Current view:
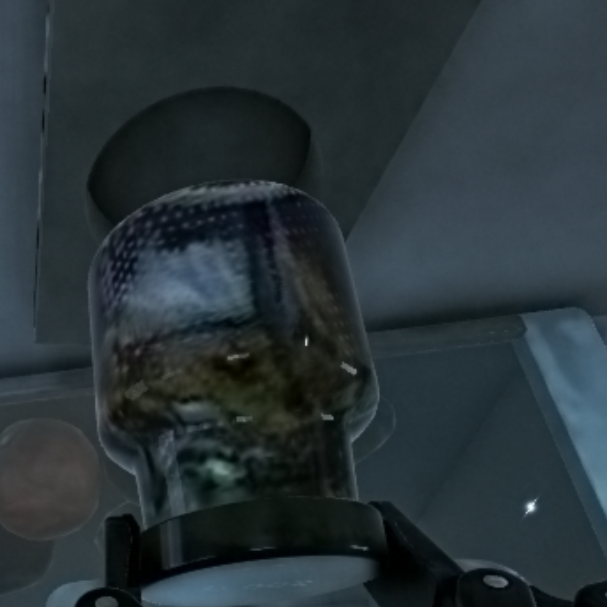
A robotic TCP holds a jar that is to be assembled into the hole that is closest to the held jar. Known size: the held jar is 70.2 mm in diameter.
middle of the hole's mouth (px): (202, 202)
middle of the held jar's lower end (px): (211, 267)
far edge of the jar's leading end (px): (221, 330)
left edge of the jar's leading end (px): (96, 291)
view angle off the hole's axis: 40.7°
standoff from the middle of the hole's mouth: 32 mm
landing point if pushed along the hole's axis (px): (199, 190)
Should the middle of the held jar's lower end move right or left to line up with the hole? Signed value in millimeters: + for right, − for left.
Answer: 0
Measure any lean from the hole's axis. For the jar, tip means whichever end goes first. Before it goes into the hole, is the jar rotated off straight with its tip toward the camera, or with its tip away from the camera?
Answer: It's rotated with its tip toward the camera.
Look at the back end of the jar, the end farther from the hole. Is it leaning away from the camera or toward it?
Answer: Away
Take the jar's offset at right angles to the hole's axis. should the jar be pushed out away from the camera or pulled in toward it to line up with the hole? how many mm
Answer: pushed out away from the camera, 5 mm
